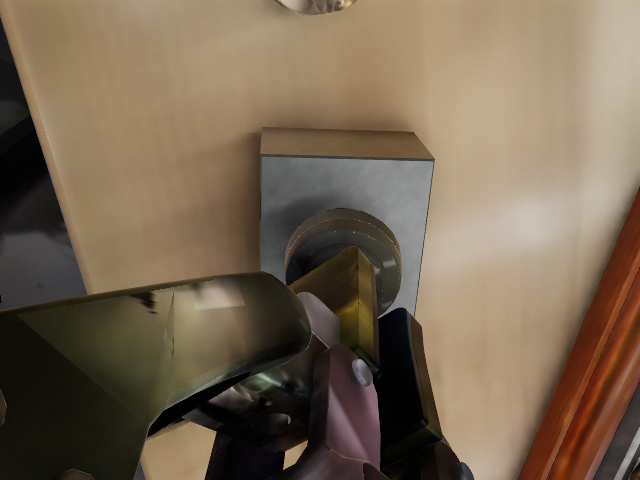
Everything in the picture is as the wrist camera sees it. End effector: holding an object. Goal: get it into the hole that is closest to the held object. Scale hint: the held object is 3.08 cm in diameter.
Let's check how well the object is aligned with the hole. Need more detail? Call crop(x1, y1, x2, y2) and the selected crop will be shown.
crop(220, 90, 470, 340)
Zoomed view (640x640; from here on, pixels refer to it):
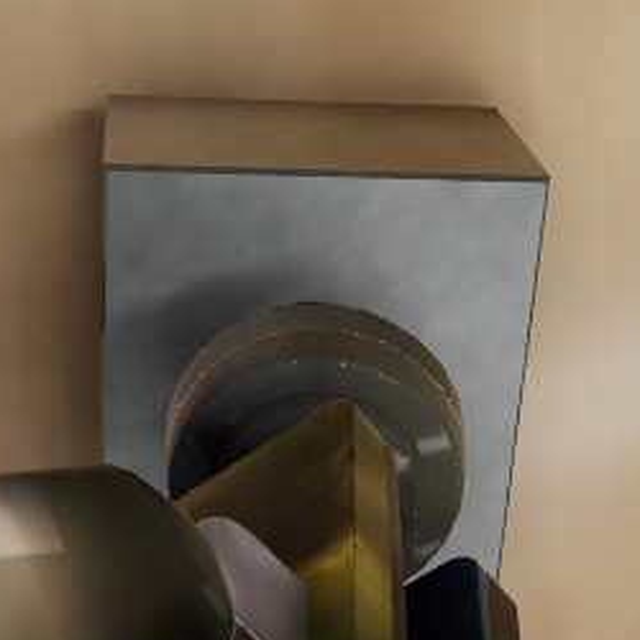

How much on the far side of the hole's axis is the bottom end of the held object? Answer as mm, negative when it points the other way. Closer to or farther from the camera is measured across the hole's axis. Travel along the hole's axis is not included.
-7.6

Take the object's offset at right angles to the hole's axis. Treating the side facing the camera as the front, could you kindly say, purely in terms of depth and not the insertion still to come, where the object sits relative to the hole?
In front of it

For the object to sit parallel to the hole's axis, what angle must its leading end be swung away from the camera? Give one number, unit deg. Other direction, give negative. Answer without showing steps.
2

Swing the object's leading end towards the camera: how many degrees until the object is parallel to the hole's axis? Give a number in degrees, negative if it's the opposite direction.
-2

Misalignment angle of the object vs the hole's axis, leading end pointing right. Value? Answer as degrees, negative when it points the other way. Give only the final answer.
6

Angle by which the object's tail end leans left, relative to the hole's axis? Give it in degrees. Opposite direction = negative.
6

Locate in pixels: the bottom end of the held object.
[315, 438]

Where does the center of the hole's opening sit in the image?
[310, 433]

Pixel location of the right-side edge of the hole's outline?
[448, 403]

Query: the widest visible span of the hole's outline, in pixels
282 px

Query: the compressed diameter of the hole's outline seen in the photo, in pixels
251 px

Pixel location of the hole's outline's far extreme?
[336, 552]

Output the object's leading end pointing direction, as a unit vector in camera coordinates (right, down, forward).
[0.03, -0.47, 0.88]

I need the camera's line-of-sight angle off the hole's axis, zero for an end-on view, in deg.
27 degrees

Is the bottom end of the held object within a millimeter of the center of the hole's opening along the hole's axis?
no

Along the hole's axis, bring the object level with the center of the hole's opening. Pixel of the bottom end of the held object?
[300, 373]

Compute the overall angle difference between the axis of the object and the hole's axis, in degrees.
7 degrees
